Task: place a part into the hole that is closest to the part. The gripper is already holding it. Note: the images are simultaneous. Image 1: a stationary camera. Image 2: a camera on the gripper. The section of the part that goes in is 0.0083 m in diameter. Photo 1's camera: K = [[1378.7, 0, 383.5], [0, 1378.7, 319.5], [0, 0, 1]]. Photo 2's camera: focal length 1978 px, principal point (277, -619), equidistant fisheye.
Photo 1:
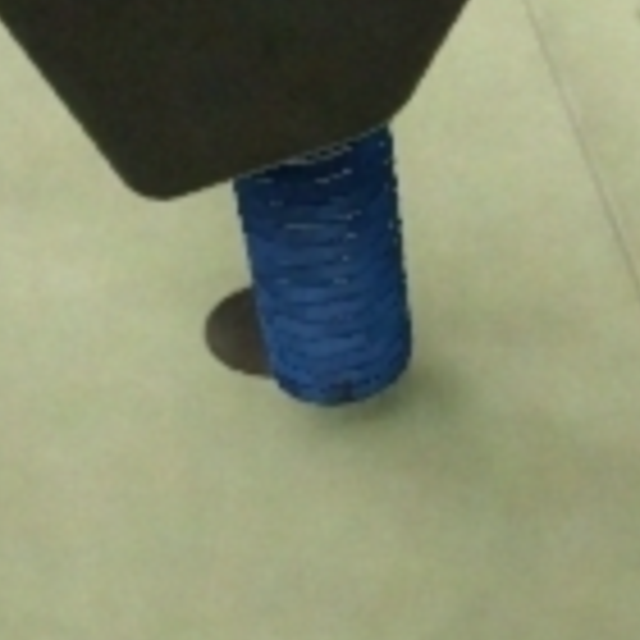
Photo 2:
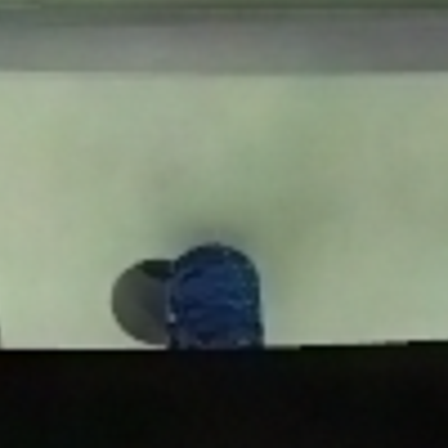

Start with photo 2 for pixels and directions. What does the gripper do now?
Swing the part's back end 5° left and 5° to the near side, pivoting on its leading end. Shift the part 4 mm left and 4 mm to the far side. Then push it straight in.
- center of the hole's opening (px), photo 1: (280, 325)
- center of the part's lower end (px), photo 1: (340, 354)
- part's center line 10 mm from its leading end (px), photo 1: (320, 220)
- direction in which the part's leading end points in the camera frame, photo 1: [0.09, 0.71, 0.70]
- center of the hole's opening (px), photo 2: (160, 303)
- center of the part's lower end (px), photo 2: (211, 279)
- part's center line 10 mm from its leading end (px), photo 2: (214, 339)
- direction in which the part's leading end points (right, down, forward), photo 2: [-0.05, -0.09, 0.99]
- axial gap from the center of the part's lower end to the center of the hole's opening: 2 mm
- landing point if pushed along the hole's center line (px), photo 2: (212, 272)
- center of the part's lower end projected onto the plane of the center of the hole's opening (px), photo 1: (341, 374)
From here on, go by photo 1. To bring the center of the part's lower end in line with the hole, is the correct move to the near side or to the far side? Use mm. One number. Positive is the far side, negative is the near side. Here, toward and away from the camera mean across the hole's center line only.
5
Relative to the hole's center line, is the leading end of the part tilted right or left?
right
